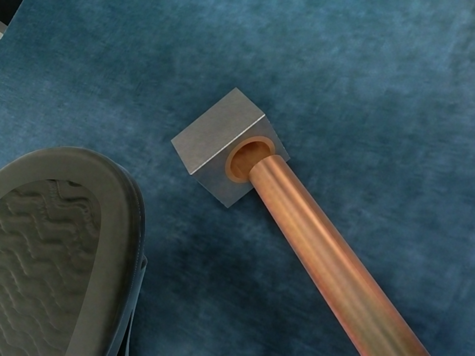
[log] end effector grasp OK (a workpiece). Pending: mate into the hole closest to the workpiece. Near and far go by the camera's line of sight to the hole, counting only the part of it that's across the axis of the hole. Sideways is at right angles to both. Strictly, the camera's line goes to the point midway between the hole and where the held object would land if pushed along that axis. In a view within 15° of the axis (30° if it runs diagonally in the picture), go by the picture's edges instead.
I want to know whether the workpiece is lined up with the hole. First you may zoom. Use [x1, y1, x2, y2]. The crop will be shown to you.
[160, 90, 370, 300]
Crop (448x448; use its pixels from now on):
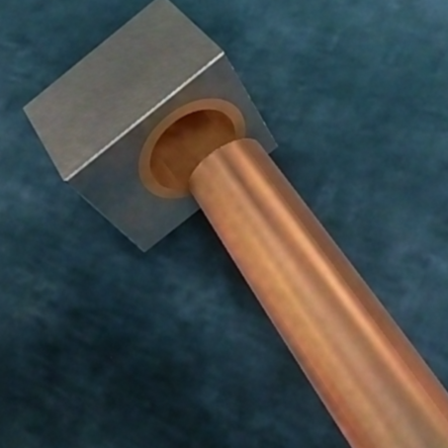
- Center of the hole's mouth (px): [193, 150]
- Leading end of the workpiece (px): [223, 165]
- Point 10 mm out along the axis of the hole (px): [211, 172]
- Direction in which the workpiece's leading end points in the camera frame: [-0.48, -0.76, 0.43]
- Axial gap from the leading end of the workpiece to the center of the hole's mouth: 5 mm
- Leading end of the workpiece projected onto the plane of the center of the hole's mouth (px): [214, 155]

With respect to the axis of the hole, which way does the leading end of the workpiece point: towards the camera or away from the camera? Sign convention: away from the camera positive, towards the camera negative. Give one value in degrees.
-15

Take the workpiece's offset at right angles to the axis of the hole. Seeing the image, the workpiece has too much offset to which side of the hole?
The right

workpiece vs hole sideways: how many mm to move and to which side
4 mm, left

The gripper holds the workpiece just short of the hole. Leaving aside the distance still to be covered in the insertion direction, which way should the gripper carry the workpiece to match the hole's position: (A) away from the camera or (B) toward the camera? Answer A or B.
B
